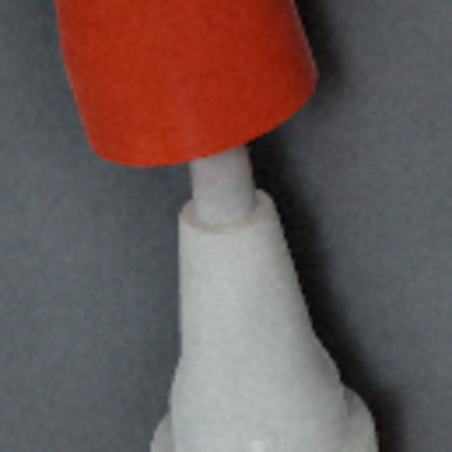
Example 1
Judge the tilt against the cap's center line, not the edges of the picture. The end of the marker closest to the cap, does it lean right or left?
It leans right.
